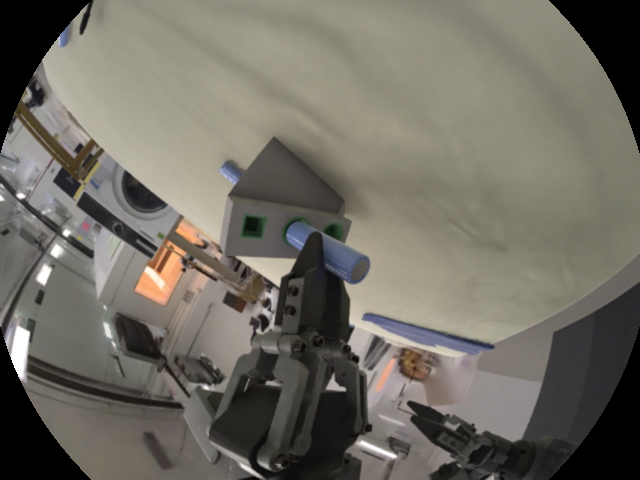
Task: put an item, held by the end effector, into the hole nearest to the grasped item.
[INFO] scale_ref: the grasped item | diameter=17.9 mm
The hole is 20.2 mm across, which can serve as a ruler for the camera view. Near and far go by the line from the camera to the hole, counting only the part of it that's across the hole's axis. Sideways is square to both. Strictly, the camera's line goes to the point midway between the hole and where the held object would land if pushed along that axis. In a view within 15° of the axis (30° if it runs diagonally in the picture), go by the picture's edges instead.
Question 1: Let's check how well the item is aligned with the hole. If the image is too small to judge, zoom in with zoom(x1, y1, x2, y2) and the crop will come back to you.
zoom(250, 190, 350, 290)
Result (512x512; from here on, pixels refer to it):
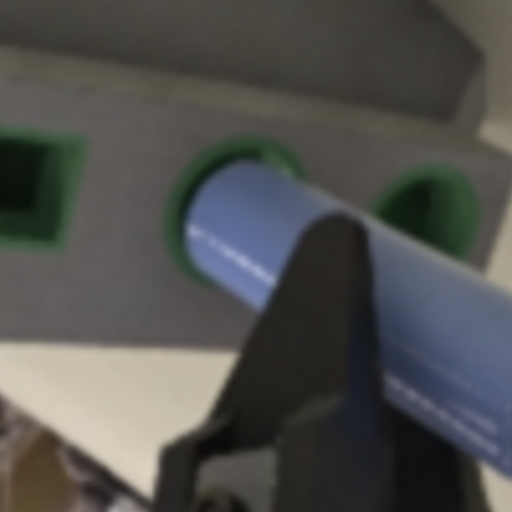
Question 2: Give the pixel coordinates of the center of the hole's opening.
(239, 213)
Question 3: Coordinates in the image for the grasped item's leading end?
(236, 219)
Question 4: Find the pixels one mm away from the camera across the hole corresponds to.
5.5
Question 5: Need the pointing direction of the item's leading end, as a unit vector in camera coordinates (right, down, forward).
[-0.60, -0.34, 0.72]
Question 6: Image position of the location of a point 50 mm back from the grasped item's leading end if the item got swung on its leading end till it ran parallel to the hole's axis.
(433, 378)
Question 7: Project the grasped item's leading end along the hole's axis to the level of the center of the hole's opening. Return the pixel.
(216, 203)
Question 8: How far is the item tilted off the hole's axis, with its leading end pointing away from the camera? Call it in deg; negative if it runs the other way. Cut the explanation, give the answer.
-3
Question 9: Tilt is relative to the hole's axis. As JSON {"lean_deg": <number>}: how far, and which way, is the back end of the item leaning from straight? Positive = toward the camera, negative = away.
{"lean_deg": -3}
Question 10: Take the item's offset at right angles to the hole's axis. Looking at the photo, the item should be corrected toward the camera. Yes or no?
No
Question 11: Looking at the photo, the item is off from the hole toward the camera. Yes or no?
Yes
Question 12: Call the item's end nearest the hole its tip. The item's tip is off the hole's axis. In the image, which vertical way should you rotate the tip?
Up
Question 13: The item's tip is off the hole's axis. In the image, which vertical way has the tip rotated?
Down
